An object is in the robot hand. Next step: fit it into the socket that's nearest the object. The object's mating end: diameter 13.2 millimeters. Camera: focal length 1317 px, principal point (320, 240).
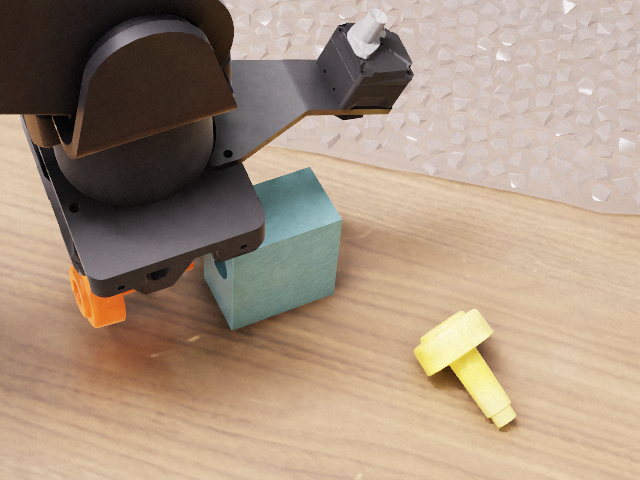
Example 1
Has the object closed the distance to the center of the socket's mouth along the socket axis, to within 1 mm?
no
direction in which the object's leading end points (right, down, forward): [0.90, -0.28, 0.32]
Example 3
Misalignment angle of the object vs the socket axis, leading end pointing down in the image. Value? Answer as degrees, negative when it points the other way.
2
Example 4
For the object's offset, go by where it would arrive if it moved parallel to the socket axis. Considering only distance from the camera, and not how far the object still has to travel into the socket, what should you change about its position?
Move it closer to the camera
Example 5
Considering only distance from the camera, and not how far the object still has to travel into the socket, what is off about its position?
It is too far from the camera
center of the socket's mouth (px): (218, 258)
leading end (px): (190, 257)
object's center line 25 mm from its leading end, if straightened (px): (134, 276)
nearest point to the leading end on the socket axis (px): (198, 265)
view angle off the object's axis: 77°
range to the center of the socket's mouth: 55.7 cm
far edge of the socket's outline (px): (213, 260)
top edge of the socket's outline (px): (211, 237)
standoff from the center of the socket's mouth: 9.2 mm
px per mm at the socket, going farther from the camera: 0.6
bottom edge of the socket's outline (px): (225, 279)
